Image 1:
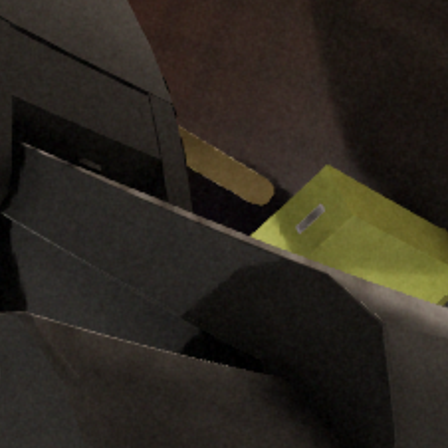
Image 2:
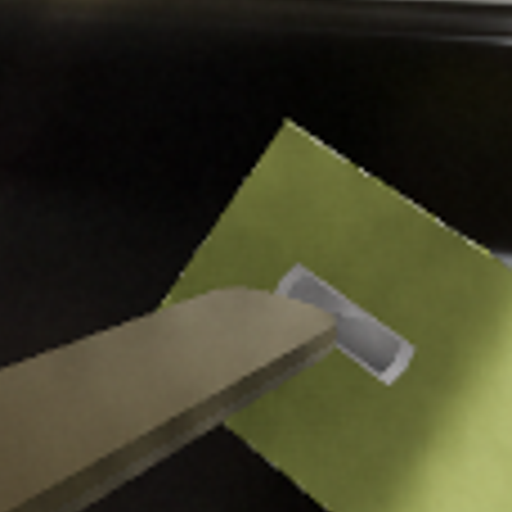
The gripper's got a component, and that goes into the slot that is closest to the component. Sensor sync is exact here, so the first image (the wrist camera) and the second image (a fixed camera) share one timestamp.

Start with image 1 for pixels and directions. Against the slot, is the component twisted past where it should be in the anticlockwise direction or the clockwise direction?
anticlockwise

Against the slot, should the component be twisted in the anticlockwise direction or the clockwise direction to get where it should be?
clockwise

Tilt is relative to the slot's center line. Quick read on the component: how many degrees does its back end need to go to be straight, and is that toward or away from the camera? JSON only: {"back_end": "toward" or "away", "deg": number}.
{"back_end": "toward", "deg": 10}
